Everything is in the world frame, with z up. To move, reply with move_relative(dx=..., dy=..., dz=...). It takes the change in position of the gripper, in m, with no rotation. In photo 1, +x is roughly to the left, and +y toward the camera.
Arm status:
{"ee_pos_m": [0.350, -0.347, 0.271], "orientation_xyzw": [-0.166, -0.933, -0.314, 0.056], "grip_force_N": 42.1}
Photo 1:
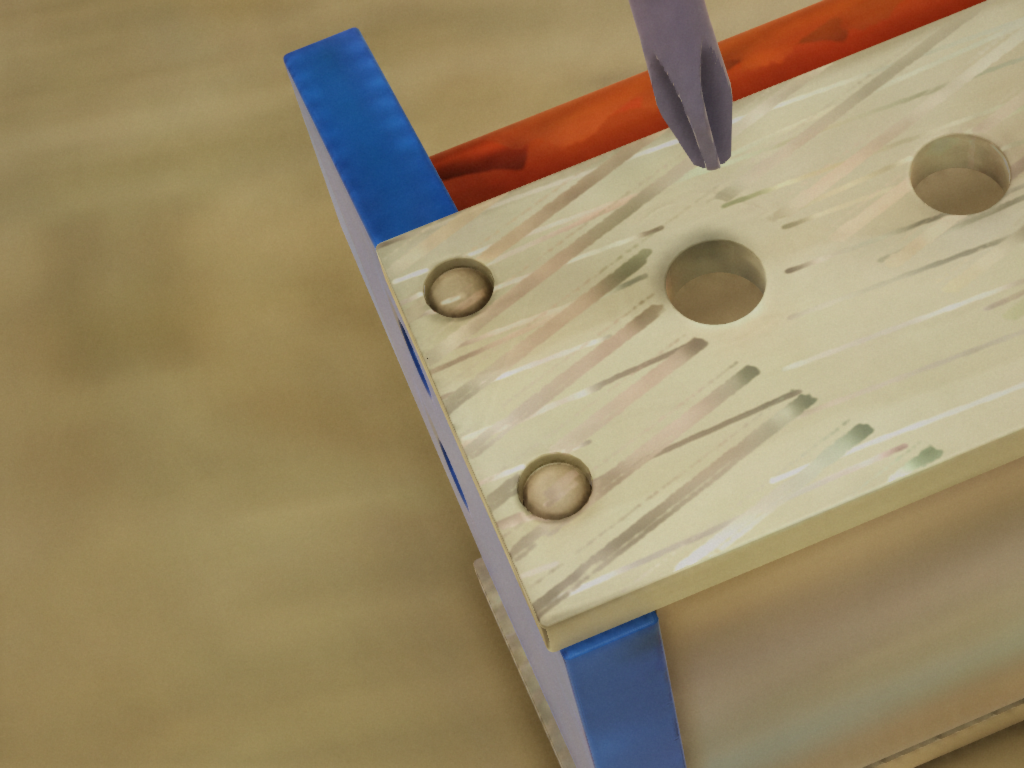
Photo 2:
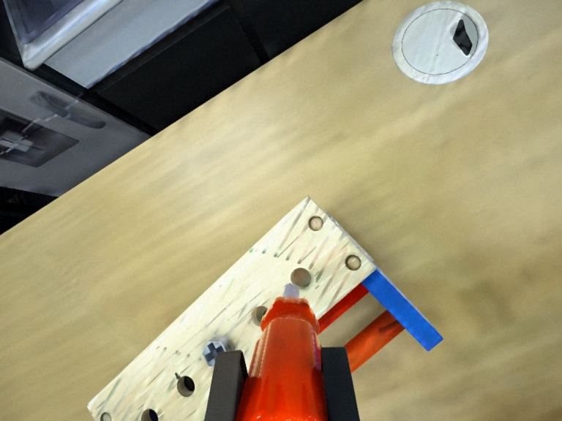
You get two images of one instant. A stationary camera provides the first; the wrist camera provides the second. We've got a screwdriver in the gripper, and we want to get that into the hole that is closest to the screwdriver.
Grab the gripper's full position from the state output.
[0.350, -0.347, 0.271]
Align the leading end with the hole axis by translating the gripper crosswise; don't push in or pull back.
move_relative(dx=0.001, dy=0.002, dz=0.000)
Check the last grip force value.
42.1 N
